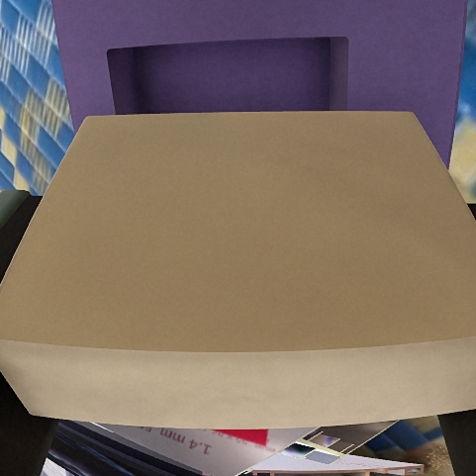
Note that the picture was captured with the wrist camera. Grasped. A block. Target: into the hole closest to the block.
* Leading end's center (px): x=251, y=240
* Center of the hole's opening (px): x=233, y=151
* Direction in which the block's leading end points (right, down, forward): [0.00, -0.56, 0.83]
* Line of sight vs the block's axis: 43 degrees
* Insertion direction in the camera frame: [0.01, -0.46, 0.89]
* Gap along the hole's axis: 33.1 mm
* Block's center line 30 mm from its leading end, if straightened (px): x=253, y=385
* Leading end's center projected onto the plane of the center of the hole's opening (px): x=249, y=152
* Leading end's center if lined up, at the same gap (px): x=229, y=239
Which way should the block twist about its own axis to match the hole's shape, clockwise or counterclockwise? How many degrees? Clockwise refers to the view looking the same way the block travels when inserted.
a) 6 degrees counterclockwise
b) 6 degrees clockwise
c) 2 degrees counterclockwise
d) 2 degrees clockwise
c
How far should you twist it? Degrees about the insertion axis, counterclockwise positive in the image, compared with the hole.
+2
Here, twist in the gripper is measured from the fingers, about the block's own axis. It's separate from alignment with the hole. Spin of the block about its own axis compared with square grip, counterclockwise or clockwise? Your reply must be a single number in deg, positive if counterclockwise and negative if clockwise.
1
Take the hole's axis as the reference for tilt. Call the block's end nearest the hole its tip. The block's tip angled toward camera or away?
toward
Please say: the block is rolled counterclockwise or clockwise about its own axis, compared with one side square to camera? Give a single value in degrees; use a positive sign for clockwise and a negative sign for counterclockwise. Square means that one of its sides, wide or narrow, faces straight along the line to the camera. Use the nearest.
0
